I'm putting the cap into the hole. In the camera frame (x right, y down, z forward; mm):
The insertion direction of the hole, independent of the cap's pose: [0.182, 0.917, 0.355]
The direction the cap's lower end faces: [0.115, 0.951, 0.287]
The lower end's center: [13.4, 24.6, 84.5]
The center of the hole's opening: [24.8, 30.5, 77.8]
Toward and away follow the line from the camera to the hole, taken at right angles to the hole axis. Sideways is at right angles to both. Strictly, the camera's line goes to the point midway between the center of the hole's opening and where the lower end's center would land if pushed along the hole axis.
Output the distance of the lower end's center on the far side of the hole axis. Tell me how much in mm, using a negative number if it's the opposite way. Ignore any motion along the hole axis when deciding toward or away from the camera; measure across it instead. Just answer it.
6.9
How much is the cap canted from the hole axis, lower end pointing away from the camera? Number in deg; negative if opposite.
-5
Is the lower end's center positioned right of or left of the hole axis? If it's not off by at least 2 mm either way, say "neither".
left
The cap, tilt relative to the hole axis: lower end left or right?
left
